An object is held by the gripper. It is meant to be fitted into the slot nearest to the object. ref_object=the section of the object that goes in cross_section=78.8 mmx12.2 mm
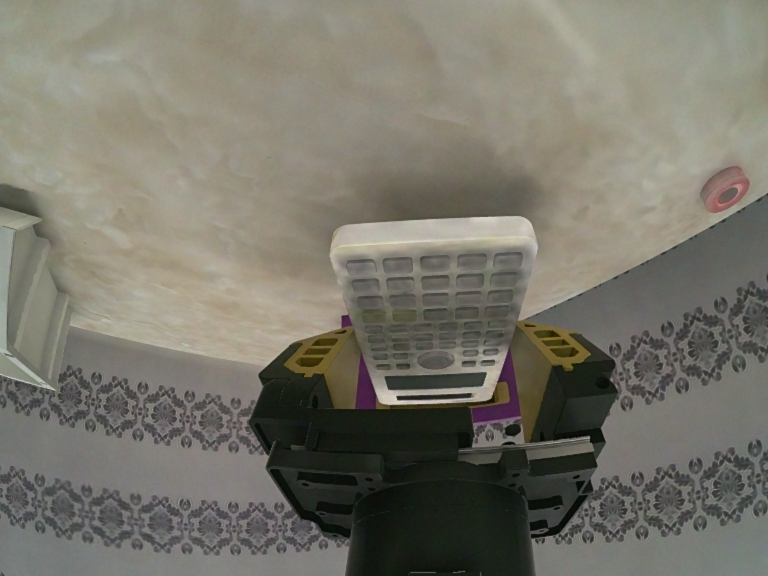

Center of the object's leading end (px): (435, 396)
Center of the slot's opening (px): (442, 400)
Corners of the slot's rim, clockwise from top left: (386, 396), (496, 384), (499, 402), (387, 414)
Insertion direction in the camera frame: [0.14, 0.44, 0.89]
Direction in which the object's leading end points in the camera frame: [0.12, 0.60, 0.79]
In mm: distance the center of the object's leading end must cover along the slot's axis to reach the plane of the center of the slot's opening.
Hard to tell when looking along the axis: probably 0 to 13 mm. A side view would help.
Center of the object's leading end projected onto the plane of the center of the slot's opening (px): (435, 396)
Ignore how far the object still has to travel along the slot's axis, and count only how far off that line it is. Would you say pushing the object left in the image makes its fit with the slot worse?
Yes
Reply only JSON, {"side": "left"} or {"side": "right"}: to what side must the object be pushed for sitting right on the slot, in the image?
{"side": "right"}
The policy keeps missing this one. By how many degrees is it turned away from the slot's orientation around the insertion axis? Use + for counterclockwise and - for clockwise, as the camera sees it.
-4°
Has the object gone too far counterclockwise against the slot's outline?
No
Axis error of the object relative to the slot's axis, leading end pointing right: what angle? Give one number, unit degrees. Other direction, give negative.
-1
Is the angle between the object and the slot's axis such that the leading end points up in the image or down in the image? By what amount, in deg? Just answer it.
Down, 11 deg
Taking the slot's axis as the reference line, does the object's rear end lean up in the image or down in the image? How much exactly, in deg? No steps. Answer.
Up, 11 deg
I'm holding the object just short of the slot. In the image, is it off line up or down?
up
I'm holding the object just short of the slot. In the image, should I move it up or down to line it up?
down
